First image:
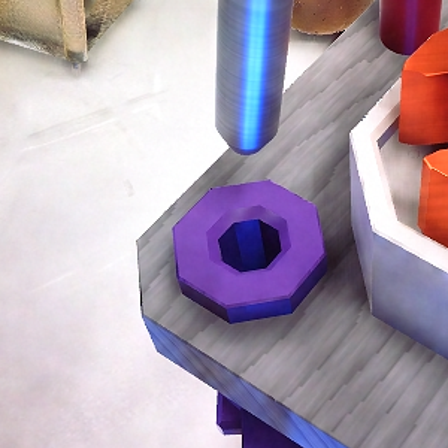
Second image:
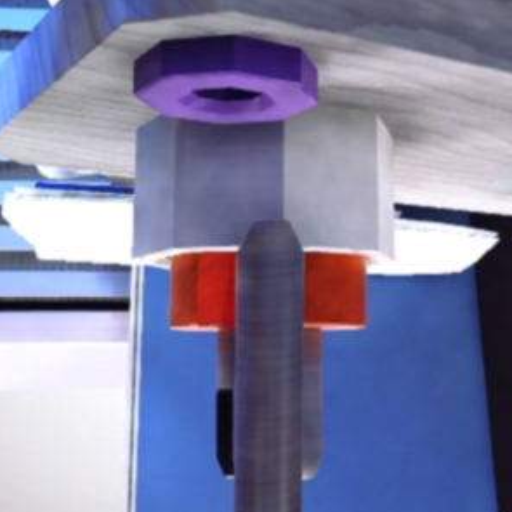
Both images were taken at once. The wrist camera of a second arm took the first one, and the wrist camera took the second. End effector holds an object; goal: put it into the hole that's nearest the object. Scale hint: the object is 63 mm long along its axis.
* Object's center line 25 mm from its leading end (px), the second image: (268, 462)
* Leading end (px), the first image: (245, 142)
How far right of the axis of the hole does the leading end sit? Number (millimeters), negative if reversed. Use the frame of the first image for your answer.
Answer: 1.7
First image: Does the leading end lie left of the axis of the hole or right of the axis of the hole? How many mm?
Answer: Right, 1.7 mm
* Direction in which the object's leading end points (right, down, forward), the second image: [0.01, -1.00, 0.03]
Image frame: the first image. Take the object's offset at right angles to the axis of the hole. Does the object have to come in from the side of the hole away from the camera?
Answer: Yes
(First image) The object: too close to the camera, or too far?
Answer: Too far
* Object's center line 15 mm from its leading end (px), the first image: (252, 46)
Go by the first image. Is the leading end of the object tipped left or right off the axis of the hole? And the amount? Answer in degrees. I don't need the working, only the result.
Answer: Left, 8.9°
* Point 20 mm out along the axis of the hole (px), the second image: (223, 291)
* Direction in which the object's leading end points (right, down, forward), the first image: [-0.18, 0.51, 0.84]
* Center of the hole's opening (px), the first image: (248, 239)
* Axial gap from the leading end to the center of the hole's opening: 12.5 mm
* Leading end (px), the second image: (271, 219)
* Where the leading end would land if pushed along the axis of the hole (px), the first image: (257, 208)
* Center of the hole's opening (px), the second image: (226, 101)
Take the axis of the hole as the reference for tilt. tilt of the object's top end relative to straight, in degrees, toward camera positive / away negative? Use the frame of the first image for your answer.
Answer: +3.2°
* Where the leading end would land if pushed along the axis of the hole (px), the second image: (272, 103)
